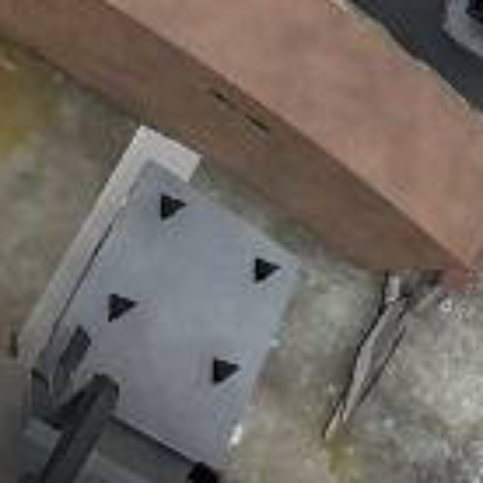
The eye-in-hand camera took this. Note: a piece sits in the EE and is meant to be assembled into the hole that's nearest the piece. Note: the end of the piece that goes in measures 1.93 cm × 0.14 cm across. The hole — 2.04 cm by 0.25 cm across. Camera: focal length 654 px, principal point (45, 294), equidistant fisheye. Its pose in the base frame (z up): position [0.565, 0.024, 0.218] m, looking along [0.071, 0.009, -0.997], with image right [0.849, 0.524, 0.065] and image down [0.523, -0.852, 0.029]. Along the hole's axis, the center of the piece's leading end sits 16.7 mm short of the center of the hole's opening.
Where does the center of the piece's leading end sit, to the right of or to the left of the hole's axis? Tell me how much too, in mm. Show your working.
Leading end at (172, 140), hole at (240, 110)
Gap along the axis ≈ 16.7 mm
Pushed straight in, it lands at (201, 91)
Its miss has a component of 43.1 px left
Scale that way ≈ 3.68 px/mm
Offset = 43.1 / 3.68 = 11.7 mm
Answer: 11.7 mm left

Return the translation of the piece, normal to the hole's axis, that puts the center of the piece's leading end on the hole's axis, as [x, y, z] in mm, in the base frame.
[11.3, 0.0, 3.8]

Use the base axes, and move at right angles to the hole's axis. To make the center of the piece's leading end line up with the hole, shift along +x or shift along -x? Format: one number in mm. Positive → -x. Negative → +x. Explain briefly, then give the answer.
Move right ≈ 11.7 mm, along [0.99, 0.00, 0.15]
Move to the far side ≈ -2.1 mm, along [0.15, 0.00, -0.99]
x: 11.7 × 0.99 + -2.1 × 0.15 = 11.3 mm
Answer: -11.3

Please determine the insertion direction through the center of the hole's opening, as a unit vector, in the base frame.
[0.00, 1.00, 0.00]

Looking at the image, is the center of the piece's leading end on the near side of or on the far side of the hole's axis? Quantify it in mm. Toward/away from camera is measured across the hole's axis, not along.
Can't tell exactly from this view: somewhere between 2.0 mm to the near side and 9.0 mm to the far side. A closer look or another angle would help.

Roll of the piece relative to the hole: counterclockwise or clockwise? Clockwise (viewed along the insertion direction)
counterclockwise

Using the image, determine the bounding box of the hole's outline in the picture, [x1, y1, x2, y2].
[207, 88, 271, 133]

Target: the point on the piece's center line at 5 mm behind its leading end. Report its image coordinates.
(163, 155)

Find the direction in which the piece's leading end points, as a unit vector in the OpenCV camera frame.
[0.52, -0.85, -0.02]

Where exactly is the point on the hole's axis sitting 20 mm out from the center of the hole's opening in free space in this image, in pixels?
(205, 170)

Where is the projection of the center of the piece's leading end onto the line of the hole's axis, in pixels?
(211, 160)

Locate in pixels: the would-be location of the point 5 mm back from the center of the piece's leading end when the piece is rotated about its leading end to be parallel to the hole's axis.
(163, 155)
